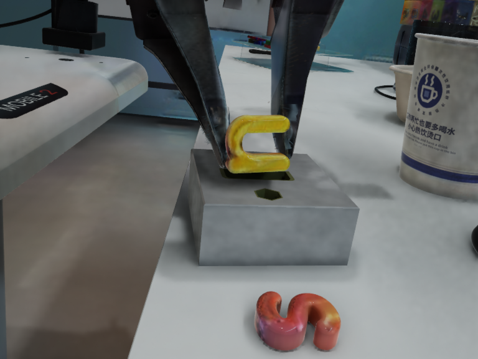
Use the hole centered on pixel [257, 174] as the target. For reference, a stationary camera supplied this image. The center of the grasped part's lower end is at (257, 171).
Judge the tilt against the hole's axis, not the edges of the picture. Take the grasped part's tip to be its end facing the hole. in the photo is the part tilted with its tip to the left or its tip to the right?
right

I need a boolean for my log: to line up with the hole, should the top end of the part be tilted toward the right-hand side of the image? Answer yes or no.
yes

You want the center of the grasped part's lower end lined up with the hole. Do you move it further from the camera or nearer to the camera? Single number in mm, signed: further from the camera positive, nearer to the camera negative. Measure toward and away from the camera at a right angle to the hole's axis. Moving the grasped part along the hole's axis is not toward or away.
14.7

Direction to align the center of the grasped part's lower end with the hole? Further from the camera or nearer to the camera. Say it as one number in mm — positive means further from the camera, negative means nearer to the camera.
14.7

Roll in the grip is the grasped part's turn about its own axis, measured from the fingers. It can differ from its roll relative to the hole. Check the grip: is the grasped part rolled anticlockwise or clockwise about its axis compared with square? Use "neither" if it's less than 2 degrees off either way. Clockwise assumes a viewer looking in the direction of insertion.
neither

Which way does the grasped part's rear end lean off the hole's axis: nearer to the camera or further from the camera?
further

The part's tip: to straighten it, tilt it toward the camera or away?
Away, by 7°.
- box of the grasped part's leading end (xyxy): [226, 168, 289, 174]
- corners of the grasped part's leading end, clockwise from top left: (226, 170), (285, 168), (289, 172), (228, 174)
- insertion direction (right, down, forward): [-0.10, 0.93, 0.36]
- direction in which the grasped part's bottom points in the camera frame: [0.01, 0.97, 0.23]
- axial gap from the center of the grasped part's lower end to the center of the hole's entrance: 6.7 mm
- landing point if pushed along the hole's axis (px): (255, 187)
